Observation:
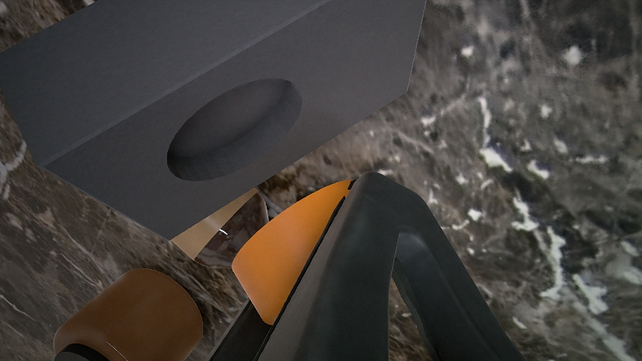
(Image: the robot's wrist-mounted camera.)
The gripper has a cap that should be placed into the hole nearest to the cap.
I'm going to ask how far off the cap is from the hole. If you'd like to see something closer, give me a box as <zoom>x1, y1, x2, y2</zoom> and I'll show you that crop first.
<zoom>90, 11, 440, 361</zoom>
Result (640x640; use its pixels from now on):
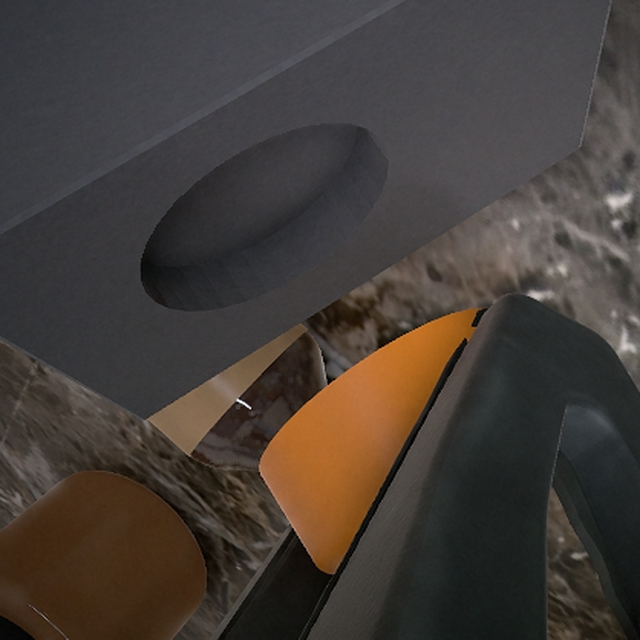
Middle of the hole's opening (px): [271, 224]
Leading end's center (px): [382, 397]
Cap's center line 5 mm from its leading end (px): [405, 431]
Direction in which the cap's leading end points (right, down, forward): [-0.56, -0.77, 0.31]
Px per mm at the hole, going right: 7.5
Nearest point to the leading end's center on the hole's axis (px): [389, 404]
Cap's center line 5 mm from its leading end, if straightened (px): [405, 431]
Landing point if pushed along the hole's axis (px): [260, 211]

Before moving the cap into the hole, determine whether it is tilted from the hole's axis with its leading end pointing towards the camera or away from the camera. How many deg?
Towards, 0.2°

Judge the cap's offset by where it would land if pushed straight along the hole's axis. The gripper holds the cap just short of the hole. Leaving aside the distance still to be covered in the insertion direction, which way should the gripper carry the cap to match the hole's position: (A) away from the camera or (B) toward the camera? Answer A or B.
A

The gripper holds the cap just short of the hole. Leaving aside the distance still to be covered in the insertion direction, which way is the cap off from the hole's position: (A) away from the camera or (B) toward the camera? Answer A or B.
B

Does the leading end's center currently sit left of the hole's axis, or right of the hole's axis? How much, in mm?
0 mm
